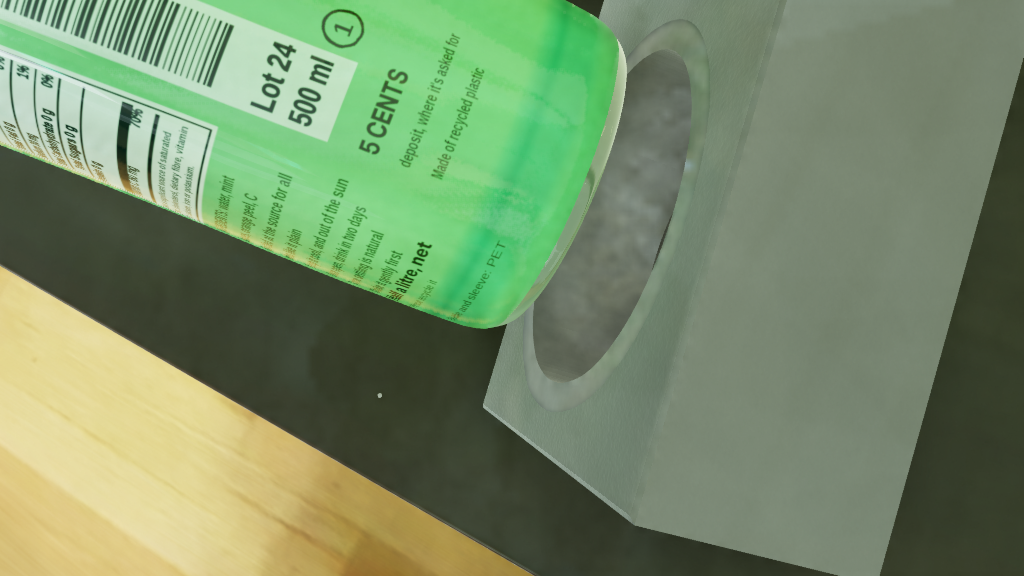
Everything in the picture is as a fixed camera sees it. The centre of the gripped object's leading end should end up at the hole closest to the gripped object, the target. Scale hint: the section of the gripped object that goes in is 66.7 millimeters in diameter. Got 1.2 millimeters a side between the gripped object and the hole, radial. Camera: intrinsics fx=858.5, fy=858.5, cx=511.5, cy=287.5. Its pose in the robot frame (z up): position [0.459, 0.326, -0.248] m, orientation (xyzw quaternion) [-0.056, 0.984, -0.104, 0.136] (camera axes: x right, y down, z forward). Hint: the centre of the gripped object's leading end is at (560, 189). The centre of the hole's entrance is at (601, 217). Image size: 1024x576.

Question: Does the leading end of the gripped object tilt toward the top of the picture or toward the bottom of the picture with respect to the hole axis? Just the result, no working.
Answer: down
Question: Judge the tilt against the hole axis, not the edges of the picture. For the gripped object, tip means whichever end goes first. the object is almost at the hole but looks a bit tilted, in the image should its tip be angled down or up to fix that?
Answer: its tip should be angled up.
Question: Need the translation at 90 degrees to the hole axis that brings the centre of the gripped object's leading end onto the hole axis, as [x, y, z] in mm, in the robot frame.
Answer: [-1.4, 3.9, 3.0]
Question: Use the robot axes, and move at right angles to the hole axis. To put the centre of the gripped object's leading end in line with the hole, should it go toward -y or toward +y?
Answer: +y
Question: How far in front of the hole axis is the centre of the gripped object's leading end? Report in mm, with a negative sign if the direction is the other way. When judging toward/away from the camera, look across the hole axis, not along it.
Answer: -4.4
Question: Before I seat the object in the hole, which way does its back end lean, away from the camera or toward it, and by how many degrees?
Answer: Away from the camera, by 3 degrees.
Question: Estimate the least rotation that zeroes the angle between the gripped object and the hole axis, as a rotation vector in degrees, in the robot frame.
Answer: [-3, -1, 4]
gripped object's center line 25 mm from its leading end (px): (447, 141)
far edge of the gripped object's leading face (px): (534, 181)
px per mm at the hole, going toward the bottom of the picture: 5.0
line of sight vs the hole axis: 71 degrees
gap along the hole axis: 8.7 mm
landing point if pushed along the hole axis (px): (598, 202)
